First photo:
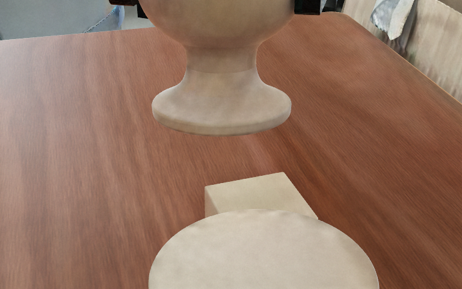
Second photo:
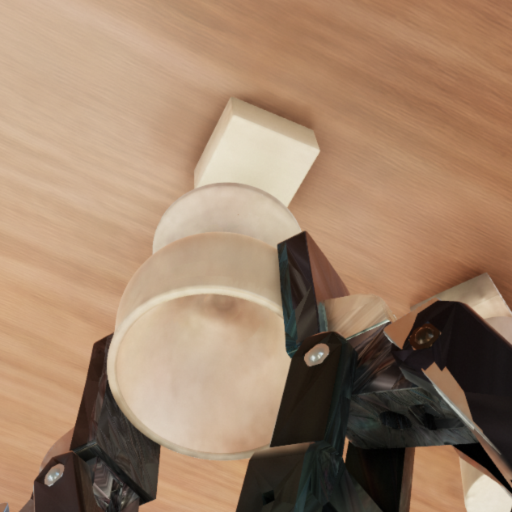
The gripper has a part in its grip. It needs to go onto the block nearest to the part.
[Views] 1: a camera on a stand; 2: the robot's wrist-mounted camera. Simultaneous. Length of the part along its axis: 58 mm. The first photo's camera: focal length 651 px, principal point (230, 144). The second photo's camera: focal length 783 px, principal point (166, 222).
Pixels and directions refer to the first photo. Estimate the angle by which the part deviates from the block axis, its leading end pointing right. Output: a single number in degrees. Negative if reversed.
0
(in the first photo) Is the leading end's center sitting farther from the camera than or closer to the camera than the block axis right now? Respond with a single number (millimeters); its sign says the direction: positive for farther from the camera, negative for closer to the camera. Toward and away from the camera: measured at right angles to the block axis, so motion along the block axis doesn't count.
1.7
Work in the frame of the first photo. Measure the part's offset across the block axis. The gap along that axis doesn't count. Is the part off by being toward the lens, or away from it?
Away from the lens, 1.7 mm.
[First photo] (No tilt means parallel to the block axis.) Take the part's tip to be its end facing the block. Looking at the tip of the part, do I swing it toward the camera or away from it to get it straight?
Away
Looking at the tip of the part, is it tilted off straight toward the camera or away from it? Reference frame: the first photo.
Toward
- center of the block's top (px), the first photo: (259, 200)
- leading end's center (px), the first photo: (221, 113)
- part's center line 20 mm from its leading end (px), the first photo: (221, 48)
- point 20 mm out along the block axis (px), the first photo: (260, 146)
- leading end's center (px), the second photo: (228, 248)
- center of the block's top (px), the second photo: (256, 172)
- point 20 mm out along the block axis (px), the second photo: (260, 205)
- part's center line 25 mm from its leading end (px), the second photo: (223, 297)
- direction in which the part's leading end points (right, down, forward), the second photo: [0.13, -0.45, 0.88]
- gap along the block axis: 30.7 mm
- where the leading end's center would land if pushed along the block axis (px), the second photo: (225, 193)
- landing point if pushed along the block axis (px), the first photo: (223, 197)
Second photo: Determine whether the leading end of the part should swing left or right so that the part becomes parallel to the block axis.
left
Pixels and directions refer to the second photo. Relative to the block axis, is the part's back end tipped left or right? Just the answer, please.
left
